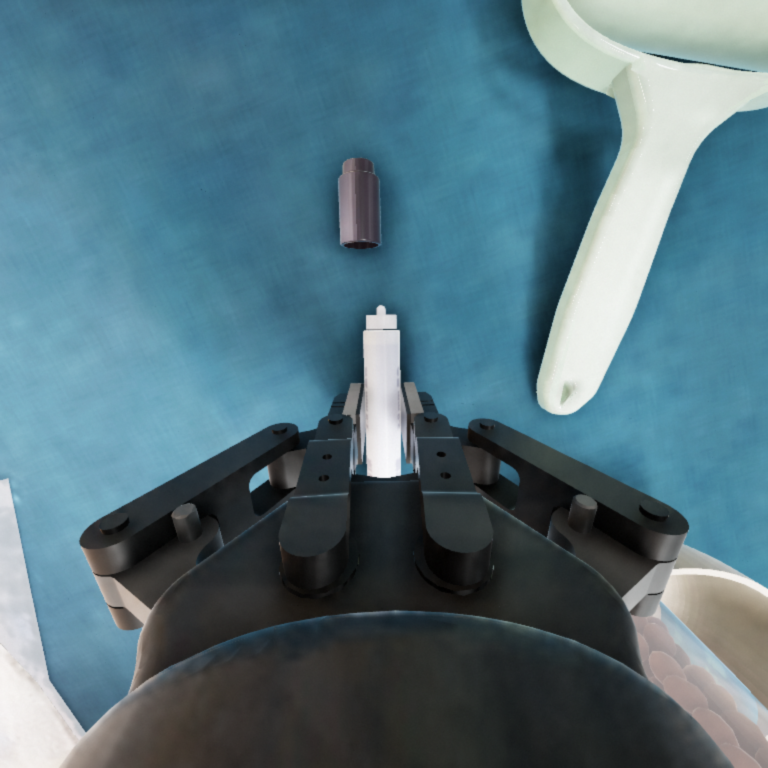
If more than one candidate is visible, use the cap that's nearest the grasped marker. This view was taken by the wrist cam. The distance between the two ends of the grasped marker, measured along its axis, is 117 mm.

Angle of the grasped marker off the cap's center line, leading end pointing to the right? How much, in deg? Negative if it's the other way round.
0
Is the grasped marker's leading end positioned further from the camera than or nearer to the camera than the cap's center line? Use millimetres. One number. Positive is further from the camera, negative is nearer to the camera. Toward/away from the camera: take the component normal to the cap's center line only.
-2
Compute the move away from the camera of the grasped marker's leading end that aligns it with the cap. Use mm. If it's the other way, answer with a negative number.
2
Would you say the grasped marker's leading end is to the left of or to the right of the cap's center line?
right
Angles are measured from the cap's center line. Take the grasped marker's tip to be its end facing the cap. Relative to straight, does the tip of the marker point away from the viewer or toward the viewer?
away
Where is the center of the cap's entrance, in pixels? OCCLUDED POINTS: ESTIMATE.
[361, 245]
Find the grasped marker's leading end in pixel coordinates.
[381, 305]
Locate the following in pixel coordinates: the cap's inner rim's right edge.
[378, 245]
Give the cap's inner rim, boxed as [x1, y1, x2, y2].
[343, 241, 378, 248]
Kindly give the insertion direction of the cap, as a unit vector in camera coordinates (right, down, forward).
[-0.02, -0.98, -0.21]
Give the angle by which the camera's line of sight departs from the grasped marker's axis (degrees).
86°
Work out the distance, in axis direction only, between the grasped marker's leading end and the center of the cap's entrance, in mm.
26 mm
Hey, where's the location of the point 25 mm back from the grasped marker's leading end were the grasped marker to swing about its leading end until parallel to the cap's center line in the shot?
[382, 360]
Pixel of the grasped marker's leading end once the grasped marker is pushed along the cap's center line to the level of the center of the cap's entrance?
[379, 244]
